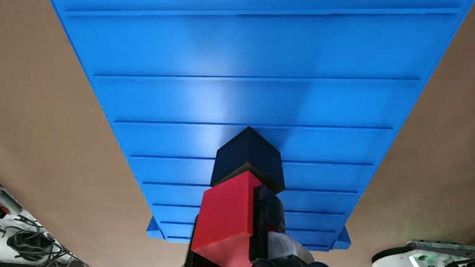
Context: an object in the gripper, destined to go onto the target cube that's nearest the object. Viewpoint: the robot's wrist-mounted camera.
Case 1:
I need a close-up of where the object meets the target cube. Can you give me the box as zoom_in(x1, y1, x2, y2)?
zoom_in(190, 110, 340, 260)
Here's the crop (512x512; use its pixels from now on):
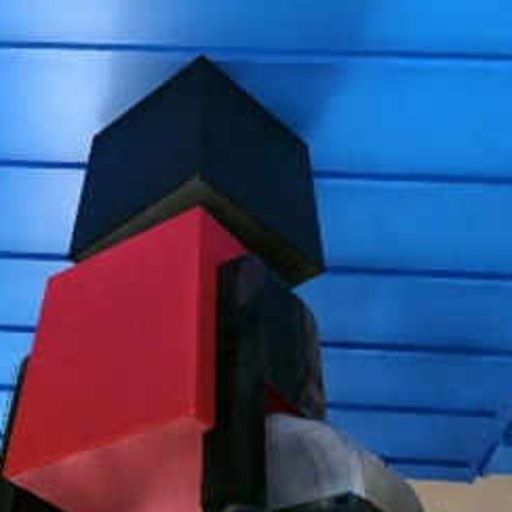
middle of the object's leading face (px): [179, 293]
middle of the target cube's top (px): [195, 266]
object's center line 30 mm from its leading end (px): [171, 460]
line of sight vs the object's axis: 54°
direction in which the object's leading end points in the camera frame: [0.06, -0.61, 0.79]
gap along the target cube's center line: 5.1 mm
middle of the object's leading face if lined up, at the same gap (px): [194, 289]
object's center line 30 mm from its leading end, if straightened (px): [170, 461]
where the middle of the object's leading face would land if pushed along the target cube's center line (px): [181, 271]

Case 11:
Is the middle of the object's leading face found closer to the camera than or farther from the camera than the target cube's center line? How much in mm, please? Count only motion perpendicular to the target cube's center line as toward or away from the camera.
farther, 1.6 mm

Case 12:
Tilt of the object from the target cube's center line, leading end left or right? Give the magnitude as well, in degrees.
0°

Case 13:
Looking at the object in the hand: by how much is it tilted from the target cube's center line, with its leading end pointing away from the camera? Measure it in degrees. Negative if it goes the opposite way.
0

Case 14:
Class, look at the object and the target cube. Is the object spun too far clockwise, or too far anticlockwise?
clockwise

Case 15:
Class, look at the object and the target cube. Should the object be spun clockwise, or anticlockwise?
anticlockwise
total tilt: 0°
